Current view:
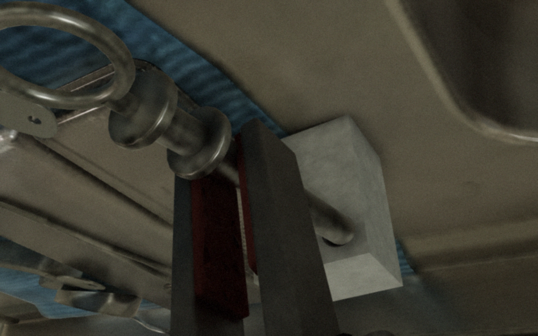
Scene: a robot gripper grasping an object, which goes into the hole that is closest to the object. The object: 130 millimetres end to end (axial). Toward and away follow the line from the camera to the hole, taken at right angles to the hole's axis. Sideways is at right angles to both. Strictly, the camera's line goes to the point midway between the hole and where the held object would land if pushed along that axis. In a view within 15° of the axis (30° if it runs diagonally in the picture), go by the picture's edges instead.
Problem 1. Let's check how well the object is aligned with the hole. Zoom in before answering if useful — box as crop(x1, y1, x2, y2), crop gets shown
crop(300, 180, 400, 280)
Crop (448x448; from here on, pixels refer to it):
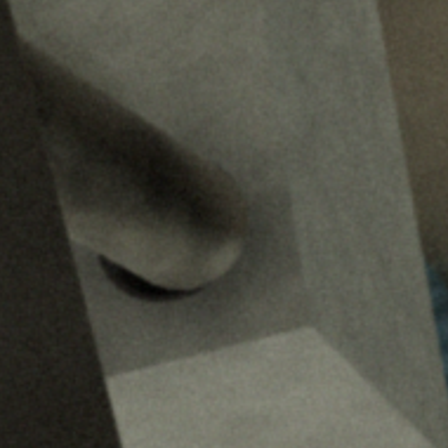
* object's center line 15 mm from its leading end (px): (100, 175)
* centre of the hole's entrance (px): (170, 228)
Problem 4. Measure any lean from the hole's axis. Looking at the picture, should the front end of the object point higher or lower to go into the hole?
lower
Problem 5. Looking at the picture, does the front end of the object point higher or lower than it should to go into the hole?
higher
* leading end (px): (196, 231)
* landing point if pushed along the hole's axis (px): (221, 256)
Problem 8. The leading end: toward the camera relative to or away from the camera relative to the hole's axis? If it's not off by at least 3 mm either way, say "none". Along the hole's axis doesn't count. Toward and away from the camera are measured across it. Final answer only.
toward
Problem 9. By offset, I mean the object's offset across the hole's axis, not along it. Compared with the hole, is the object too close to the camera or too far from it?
Too close
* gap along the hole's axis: 4.9 mm
